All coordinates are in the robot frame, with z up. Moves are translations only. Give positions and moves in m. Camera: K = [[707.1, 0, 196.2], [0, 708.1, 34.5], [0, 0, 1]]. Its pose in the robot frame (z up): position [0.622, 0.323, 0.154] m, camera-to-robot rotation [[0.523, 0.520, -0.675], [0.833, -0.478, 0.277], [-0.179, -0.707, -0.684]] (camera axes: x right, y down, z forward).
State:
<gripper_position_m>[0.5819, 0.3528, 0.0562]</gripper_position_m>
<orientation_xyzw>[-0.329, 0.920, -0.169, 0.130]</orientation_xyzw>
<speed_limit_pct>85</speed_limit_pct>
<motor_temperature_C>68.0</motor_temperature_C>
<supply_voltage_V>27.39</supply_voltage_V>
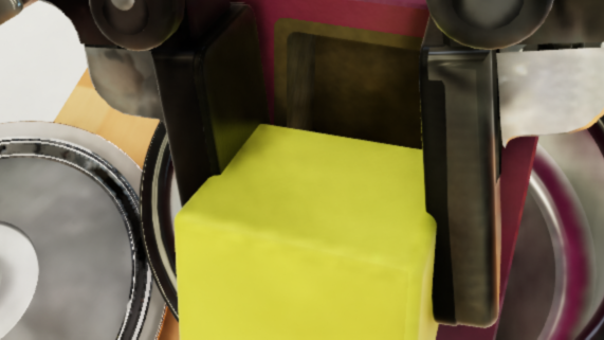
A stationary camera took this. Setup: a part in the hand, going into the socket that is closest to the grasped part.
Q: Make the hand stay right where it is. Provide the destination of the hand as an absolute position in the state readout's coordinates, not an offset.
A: [0.5819, 0.3528, 0.0562]
